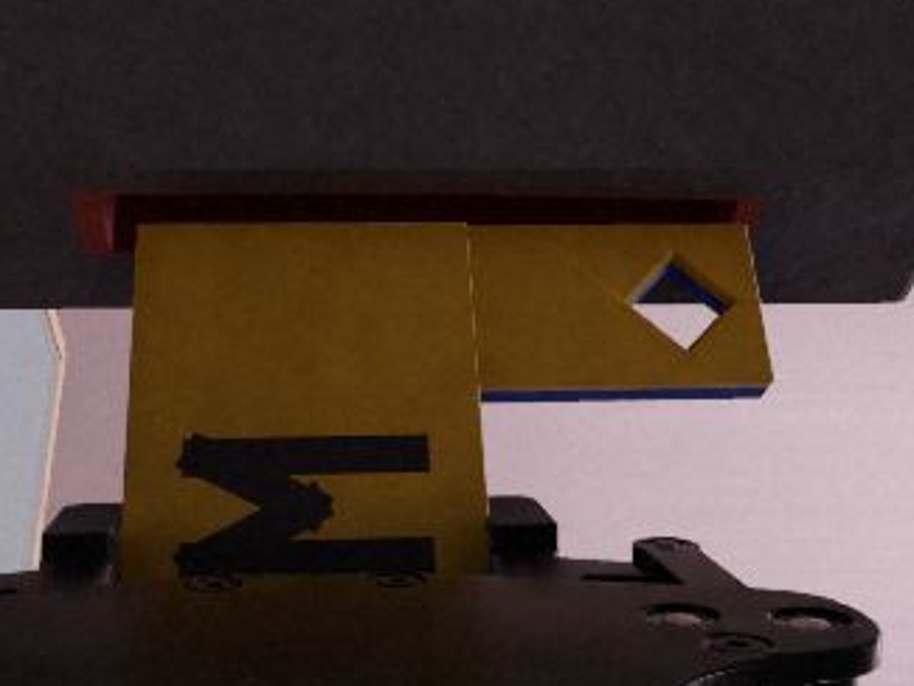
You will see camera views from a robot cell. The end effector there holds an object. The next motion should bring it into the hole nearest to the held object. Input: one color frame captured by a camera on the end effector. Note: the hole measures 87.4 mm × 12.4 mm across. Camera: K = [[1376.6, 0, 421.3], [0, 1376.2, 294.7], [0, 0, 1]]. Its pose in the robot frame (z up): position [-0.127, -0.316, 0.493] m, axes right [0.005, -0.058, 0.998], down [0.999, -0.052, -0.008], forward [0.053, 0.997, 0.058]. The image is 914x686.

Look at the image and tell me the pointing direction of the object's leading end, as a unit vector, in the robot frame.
[-0.86, 0.51, -0.02]

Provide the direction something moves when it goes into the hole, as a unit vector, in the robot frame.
[-0.77, 0.63, 0.00]

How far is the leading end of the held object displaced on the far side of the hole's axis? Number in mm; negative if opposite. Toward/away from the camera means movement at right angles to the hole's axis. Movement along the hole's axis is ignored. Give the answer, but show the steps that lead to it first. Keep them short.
Leading end at (446, 235), hole at (421, 223)
Gap along the axis ≈ 2.8 mm
Pushed straight in, it lands at (445, 219)
Its miss has a component of 1.9 px towards the camera
Scale that way ≈ 4.55 px/mm
Offset = 1.9 / 4.55 = 0.4 mm
Answer: -0.4

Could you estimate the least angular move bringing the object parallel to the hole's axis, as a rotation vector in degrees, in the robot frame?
[1, 1, -8]

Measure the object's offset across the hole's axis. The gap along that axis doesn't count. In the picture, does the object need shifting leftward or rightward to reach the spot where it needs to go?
It needs shifting leftward.

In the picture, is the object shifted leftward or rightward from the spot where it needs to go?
It's shifted rightward.

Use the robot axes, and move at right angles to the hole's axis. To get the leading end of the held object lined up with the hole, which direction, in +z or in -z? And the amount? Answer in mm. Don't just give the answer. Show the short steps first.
Move right ≈ -3.2 mm, along [-0.05, -0.07, 1.00]
Move away from the camera ≈ 0.4 mm, along [0.63, 0.77, 0.09]
z: -3.2 × 1.0 + 0.4 × 0.09 = -3.2 mm
Answer: 3.2 mm -z

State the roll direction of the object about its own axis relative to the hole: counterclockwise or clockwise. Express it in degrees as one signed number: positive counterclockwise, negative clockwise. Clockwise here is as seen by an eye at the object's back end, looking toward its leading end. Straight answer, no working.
-1

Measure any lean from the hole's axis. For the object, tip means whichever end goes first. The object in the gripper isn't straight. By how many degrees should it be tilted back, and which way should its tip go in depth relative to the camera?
9°, tip away from the camera

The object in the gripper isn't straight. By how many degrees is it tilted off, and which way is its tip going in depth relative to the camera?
9°, tip toward the camera

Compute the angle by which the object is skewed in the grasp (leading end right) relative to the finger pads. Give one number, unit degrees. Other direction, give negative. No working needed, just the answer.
0

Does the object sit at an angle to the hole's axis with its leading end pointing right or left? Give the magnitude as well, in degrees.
0 degrees
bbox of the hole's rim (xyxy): [101, 193, 729, 251]
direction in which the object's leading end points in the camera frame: [-0.05, -0.88, 0.46]
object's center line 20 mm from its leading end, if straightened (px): (453, 356)
